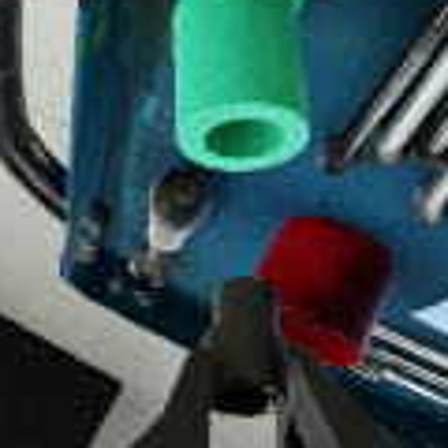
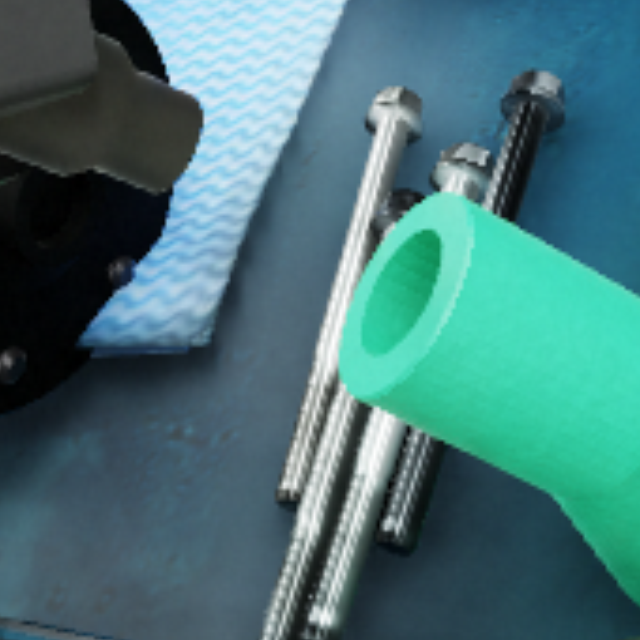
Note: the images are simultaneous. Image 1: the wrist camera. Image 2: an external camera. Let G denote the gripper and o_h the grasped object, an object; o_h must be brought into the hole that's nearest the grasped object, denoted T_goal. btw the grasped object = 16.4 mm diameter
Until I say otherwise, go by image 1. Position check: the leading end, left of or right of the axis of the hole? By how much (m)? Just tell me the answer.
0.0017 m left
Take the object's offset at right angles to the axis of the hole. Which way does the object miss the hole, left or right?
left
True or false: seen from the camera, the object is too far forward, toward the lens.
False
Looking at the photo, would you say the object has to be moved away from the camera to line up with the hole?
No
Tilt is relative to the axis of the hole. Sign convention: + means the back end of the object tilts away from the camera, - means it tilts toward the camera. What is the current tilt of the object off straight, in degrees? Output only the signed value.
-12
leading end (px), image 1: [247, 290]
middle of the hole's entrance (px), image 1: [244, 139]
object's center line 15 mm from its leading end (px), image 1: [245, 355]
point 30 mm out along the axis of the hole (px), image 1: [254, 267]
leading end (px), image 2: [178, 145]
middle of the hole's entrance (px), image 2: [400, 291]
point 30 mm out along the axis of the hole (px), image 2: [196, 183]
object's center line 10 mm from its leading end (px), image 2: [103, 114]
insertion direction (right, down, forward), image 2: [0.83, 0.47, 0.30]
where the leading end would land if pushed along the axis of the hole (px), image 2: [409, 270]
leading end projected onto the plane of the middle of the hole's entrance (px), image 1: [236, 145]
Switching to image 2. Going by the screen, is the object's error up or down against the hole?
The error is up on the screen.
